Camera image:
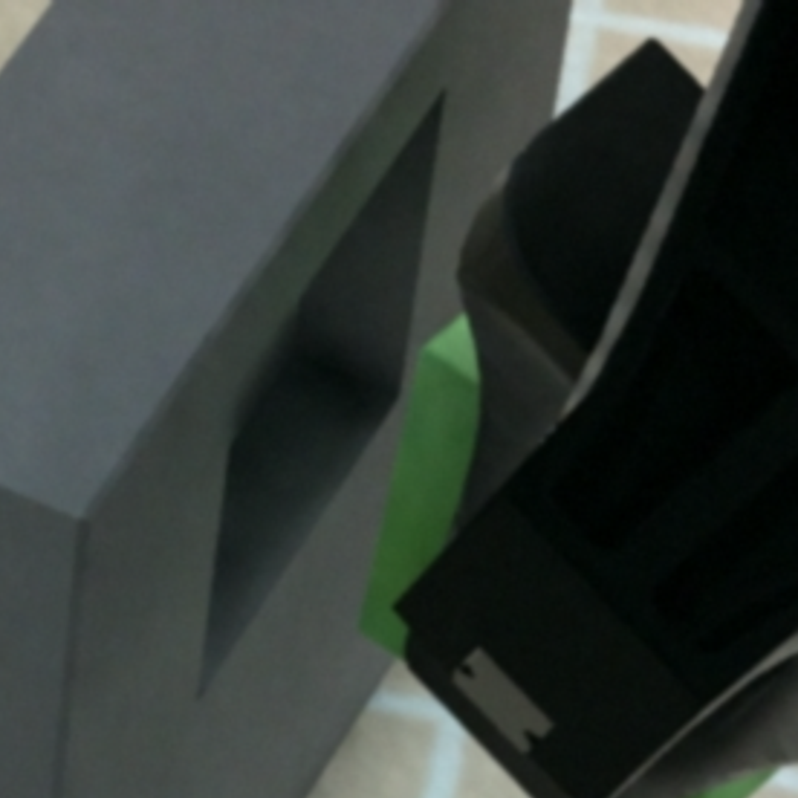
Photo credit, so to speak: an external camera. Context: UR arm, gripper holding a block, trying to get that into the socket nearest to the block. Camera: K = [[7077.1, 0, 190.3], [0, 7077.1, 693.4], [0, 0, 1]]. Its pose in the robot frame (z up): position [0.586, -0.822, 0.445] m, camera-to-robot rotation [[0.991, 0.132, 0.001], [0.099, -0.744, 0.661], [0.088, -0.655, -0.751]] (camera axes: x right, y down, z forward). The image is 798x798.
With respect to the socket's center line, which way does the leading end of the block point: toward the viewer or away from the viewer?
away

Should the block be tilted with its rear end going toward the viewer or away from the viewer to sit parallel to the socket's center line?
away

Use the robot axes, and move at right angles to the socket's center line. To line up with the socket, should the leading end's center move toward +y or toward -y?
-y

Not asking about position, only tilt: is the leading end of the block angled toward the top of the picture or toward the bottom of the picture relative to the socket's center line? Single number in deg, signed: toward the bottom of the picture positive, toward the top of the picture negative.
-10.2

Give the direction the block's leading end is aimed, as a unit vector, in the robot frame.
[-0.84, 0.54, 0.03]

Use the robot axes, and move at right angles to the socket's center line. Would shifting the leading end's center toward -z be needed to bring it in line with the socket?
yes

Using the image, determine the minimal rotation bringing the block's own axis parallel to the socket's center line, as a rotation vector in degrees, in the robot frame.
[-1, -2, 12]

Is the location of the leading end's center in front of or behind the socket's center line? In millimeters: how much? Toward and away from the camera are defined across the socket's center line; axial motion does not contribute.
in front, 5.6 mm

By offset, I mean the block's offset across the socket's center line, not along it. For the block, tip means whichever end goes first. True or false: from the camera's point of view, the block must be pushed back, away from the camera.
True

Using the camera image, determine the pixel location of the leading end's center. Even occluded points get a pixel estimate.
(511, 382)

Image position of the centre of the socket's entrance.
(320, 395)

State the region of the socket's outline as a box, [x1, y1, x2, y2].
[196, 83, 447, 704]

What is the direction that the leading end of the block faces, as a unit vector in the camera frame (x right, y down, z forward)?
[-0.78, -0.54, 0.34]

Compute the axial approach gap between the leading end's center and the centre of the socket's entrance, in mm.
15.6 mm

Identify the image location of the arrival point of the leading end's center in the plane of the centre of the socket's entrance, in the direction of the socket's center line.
(338, 310)
